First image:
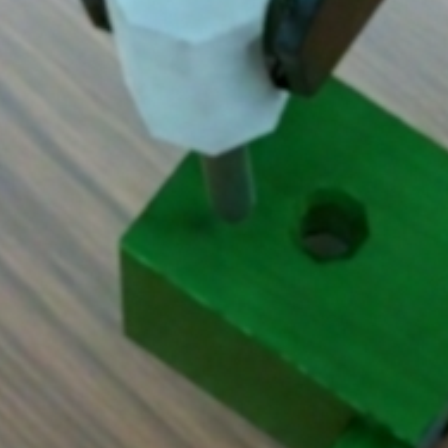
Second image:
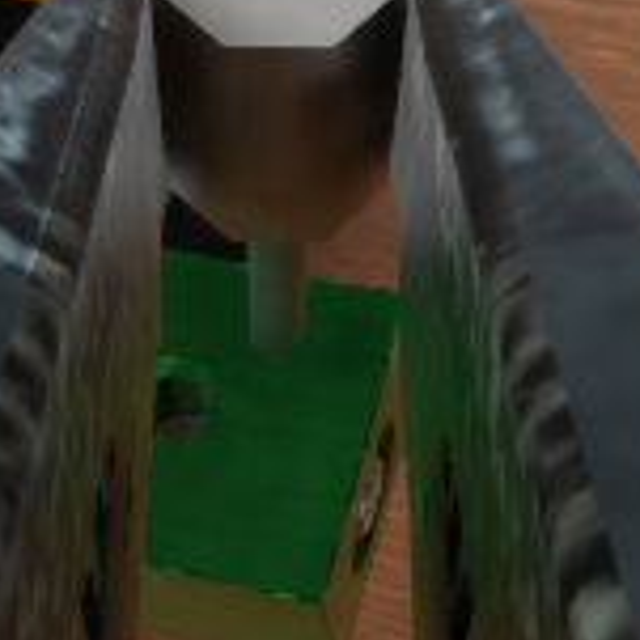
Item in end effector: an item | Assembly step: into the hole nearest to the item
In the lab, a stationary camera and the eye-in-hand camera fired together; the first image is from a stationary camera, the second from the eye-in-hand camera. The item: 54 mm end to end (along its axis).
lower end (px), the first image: (234, 217)
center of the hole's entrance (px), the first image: (328, 224)
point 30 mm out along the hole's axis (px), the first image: (346, 101)
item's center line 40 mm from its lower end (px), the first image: (204, 38)
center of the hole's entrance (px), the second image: (169, 402)
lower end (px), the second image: (277, 351)
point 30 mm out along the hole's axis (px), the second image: (108, 237)
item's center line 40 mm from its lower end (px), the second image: (278, 83)
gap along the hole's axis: 2.3 mm
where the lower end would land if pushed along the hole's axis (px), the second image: (280, 361)
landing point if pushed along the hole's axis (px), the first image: (234, 225)
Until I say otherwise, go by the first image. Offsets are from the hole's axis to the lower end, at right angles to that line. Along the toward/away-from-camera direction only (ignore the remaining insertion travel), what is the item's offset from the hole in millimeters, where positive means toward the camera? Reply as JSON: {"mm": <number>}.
{"mm": 1.1}
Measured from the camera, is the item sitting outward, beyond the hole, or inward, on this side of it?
Inward
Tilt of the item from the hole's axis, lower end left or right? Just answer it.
right
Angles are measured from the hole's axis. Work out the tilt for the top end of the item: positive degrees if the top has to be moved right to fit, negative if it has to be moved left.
+5°
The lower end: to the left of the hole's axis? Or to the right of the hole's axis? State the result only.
left
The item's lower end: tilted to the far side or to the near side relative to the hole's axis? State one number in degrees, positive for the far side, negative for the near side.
0
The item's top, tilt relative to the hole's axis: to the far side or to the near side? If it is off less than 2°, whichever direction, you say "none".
none
